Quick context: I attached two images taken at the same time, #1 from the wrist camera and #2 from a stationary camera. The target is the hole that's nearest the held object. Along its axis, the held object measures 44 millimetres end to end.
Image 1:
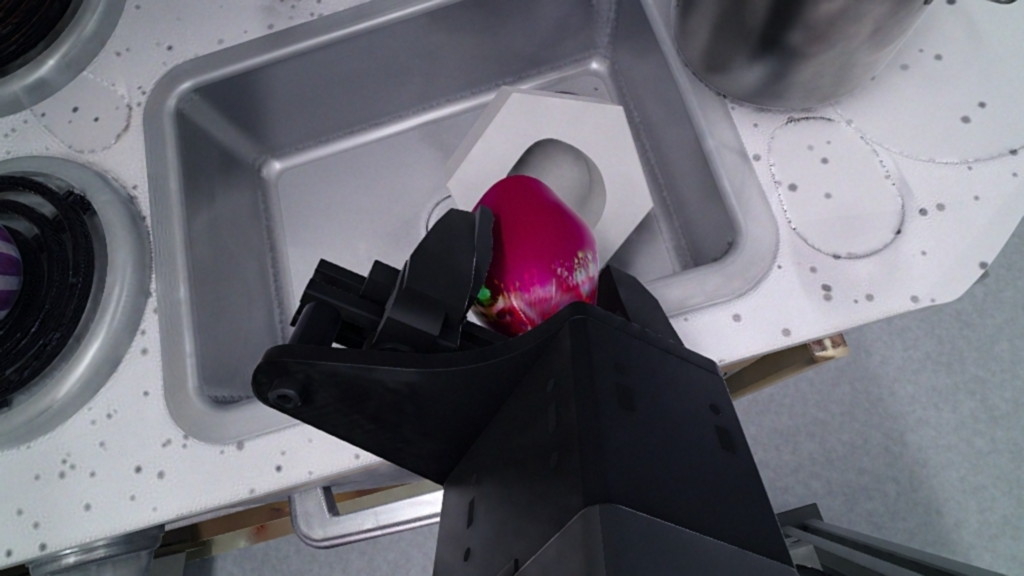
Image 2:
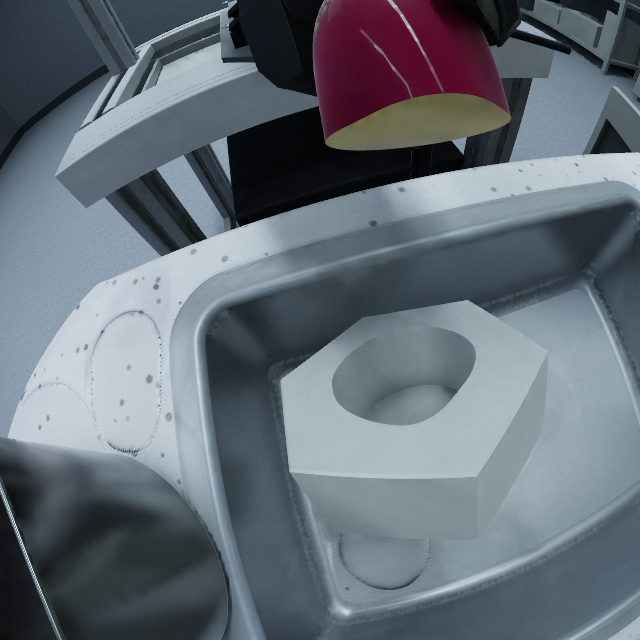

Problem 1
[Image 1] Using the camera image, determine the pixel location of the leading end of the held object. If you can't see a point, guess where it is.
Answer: [526, 243]

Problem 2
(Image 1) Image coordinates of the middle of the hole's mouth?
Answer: [553, 196]

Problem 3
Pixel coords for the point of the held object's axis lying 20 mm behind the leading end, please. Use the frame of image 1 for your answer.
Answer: [527, 279]

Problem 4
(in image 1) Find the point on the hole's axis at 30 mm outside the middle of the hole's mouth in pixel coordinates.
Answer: [571, 217]

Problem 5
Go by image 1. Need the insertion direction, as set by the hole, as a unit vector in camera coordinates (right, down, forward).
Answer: [-0.14, -0.39, 0.91]

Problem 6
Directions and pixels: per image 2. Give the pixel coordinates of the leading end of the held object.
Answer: [417, 127]

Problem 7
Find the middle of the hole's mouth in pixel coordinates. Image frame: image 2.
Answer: [401, 368]

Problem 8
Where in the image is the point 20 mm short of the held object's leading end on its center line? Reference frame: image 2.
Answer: [397, 49]

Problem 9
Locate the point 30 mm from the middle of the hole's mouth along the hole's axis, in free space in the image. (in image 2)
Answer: [371, 273]

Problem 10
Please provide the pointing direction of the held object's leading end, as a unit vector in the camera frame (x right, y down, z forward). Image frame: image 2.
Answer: [0.18, 0.94, 0.29]

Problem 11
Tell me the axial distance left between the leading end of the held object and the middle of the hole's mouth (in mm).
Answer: 59.9

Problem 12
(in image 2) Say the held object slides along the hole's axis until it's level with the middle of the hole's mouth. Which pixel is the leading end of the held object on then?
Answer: [472, 357]

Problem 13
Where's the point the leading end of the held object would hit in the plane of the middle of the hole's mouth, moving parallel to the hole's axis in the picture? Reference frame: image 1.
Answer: [501, 193]

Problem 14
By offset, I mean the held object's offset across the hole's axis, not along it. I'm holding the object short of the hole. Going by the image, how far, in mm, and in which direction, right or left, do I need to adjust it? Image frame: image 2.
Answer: 20.6 mm, left

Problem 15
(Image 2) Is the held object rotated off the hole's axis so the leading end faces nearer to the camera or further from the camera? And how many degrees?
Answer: 9.5° nearer

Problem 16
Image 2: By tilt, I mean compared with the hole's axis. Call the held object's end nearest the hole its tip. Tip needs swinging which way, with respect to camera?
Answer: Away from the camera.

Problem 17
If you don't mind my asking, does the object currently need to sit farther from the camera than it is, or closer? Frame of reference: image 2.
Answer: farther

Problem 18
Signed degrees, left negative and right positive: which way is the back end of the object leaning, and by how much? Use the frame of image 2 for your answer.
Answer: +8.4°

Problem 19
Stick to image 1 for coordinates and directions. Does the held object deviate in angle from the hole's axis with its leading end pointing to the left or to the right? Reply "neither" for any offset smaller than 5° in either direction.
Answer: Right

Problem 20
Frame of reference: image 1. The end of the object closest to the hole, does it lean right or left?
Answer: It leans right.
